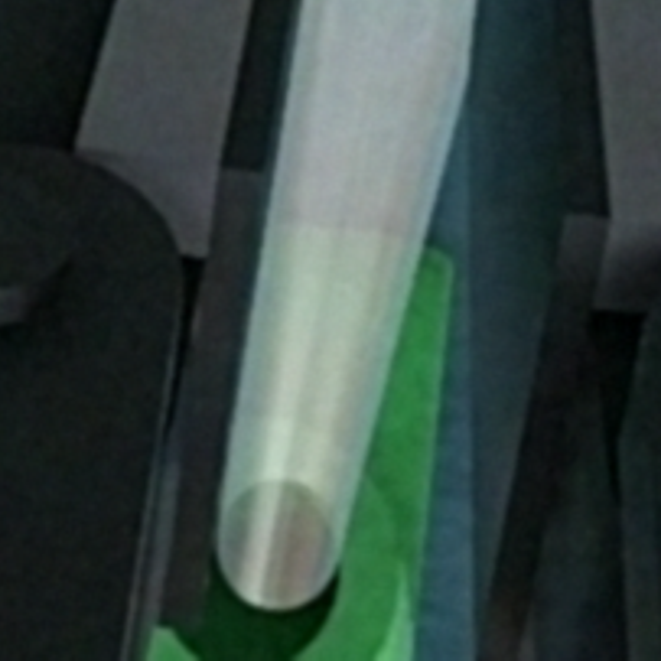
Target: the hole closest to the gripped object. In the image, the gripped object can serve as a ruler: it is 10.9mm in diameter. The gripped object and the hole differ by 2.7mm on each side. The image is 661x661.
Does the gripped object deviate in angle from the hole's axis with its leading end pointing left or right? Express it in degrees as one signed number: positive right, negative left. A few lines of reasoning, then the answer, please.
Leading end at (279, 543)
50 mm back along its center line: (315, 358)
If it were straight, that would be at (226, 385)
The difference has a component of 86.8 px right
At about 13.5 px/mm, that's 86.8 / 13.5 = 6.4 mm
Its back end leans asin(6.4 / 50) = 7° that way, so its leading end points left
So: -7
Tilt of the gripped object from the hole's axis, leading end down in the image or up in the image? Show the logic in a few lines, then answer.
Leading end at (279, 543)
50 mm back along its center line: (315, 358)
If it were straight, that would be at (226, 385)
The difference has a component of 28.5 px up in the image
At about 14.01 px/mm, that's 28.5 / 14.01 = 2.0 mm
Its back end leans asin(2.0 / 50) = 2° that way, so its leading end points down in the image
So: Down
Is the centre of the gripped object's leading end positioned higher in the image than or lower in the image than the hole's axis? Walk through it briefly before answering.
Leading end at (279, 543), hole at (248, 572)
Gap along the axis ≈ 4.3 mm
Pushed straight in, it lands at (282, 554)
Its miss has a component of 18.5 px up in the image
Scale that way ≈ 11.88 px/mm
Offset = 18.5 / 11.88 = 1.6 mm
So: Higher
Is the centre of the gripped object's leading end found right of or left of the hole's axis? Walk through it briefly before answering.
Leading end at (279, 543), hole at (248, 572)
Gap along the axis ≈ 4.3 mm
Pushed straight in, it lands at (282, 554)
Its miss has a component of 33.0 px right
Scale that way ≈ 10.95 px/mm
Offset = 33.0 / 10.95 = 3.0 mm
So: Right
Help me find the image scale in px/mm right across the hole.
11.0
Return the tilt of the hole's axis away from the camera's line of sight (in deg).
13 degrees
